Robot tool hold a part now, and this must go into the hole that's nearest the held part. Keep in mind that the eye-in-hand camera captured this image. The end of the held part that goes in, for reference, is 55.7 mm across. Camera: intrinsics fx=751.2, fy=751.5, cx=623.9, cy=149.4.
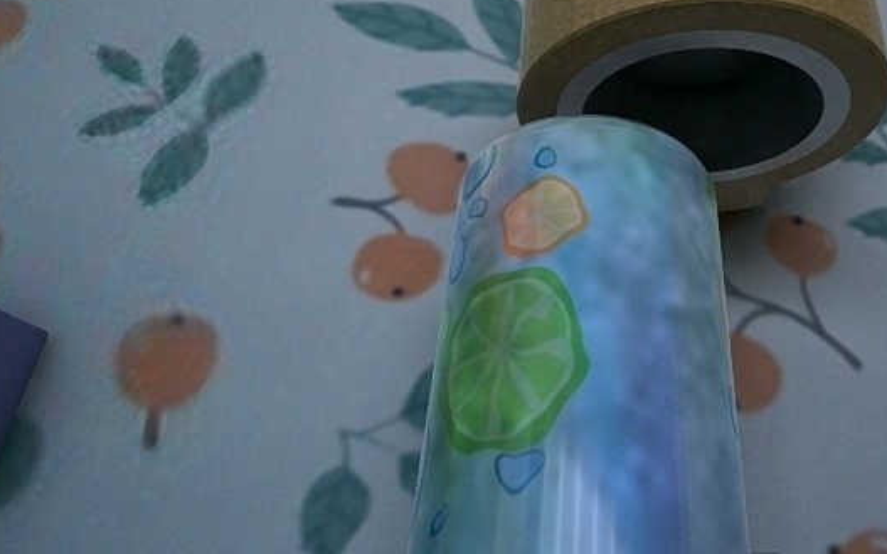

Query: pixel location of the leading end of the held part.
x=588, y=182

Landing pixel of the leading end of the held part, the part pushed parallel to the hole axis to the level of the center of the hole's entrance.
x=590, y=116

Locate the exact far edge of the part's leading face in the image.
x=596, y=238

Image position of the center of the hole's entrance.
x=701, y=119

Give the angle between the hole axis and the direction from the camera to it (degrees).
59.3°

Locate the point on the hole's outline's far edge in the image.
x=695, y=173

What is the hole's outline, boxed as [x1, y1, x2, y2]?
[581, 47, 824, 173]

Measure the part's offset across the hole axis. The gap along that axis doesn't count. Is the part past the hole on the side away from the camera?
No

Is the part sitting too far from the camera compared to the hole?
No

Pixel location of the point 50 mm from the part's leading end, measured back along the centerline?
x=583, y=405

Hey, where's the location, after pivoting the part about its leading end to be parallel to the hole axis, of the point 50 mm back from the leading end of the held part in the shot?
x=585, y=414

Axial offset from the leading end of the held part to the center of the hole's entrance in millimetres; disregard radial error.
17 mm

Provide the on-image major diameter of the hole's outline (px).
243 px

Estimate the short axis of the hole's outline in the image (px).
124 px

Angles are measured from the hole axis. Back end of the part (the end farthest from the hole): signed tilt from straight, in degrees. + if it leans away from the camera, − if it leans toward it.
-8.2°

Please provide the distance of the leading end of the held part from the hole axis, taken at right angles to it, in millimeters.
26 mm
